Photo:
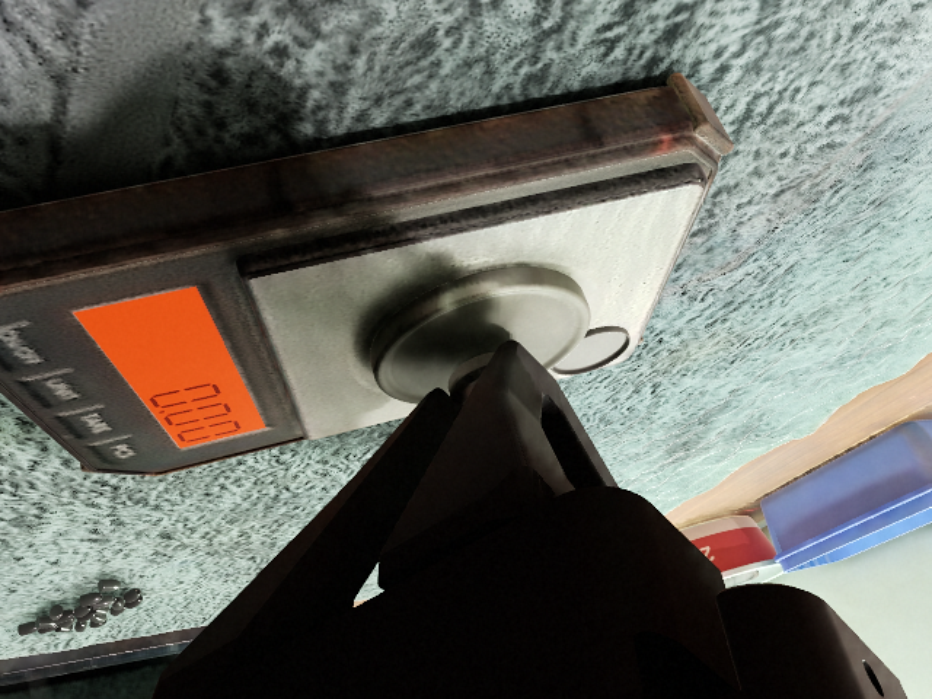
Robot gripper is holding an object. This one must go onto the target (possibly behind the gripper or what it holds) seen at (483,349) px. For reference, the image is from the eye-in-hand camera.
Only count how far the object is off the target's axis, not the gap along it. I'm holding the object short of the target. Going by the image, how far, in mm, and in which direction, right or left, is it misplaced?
1.0 mm, left
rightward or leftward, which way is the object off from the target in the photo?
leftward
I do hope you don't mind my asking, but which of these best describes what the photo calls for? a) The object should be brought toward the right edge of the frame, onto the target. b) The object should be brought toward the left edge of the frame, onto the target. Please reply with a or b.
a
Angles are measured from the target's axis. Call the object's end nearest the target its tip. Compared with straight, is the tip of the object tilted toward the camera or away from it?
The tip is tilted 8° away from the camera.
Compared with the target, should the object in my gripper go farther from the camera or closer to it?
It should go closer to the camera.
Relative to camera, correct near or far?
Near
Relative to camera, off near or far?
Far
